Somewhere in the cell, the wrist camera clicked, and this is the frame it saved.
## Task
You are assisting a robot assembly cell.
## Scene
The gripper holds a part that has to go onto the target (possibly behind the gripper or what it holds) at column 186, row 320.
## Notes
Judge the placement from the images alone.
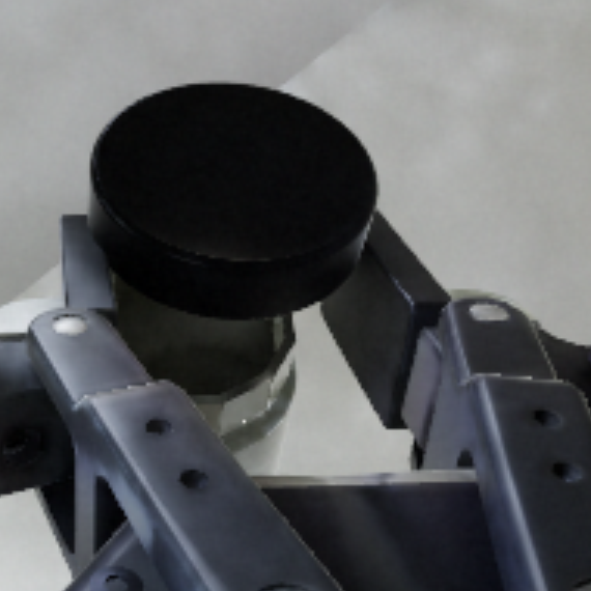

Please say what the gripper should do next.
Swing the part's tail end 3° to the left, pivoting on its leading end. Move the part 0.5 cm to the left and 0.4 cm nearer to the camera. Then push it straight on.
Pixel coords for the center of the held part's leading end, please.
[223, 219]
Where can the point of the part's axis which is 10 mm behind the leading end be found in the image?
[231, 173]
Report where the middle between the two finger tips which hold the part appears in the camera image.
[210, 261]
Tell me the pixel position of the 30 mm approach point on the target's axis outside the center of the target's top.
[196, 194]
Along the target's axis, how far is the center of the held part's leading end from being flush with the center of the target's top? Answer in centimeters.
2.1 cm
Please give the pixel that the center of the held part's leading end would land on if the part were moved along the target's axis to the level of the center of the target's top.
[213, 305]
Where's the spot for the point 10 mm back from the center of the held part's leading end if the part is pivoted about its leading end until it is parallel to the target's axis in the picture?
[228, 173]
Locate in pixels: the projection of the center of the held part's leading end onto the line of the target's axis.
[193, 234]
